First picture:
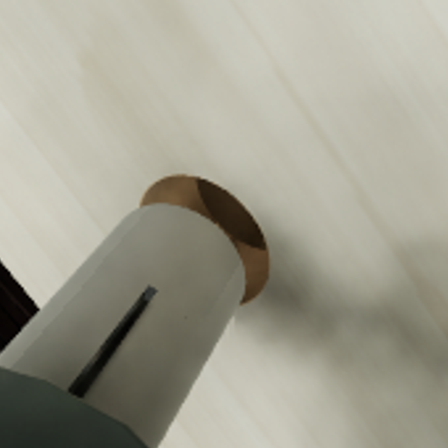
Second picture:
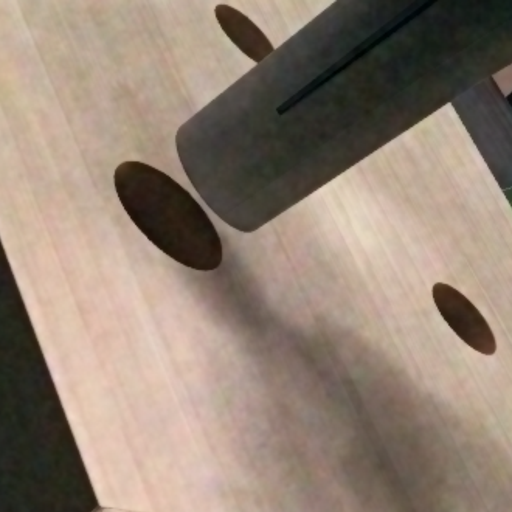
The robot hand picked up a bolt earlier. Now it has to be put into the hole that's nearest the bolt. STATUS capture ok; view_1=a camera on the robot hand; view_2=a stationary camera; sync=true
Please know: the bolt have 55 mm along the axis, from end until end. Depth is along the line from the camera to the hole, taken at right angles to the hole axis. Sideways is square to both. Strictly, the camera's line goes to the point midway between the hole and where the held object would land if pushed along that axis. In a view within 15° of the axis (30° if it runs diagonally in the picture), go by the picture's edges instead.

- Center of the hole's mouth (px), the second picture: [169, 215]

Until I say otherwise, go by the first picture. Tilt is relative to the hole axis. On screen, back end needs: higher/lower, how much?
Higher, 6°

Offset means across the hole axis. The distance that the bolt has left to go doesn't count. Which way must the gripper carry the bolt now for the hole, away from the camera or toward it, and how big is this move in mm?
Away from the camera, 2.0 mm.
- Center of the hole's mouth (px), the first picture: [202, 243]
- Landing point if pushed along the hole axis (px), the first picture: [211, 233]

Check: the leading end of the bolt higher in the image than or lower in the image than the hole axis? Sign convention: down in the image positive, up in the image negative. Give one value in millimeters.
-0.1
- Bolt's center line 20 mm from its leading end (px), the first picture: [89, 388]

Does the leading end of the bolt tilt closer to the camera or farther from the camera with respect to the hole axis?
Farther

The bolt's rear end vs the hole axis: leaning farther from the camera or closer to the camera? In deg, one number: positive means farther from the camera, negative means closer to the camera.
-6
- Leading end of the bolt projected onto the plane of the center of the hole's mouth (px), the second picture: [179, 216]
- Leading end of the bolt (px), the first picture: [179, 264]
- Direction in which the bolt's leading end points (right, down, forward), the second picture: [-0.73, 0.48, 0.49]
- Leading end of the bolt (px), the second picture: [216, 179]
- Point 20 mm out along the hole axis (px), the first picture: [94, 351]
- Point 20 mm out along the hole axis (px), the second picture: [289, 94]
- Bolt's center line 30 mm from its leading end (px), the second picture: [435, 18]

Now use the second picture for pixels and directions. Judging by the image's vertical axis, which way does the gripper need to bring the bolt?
Up
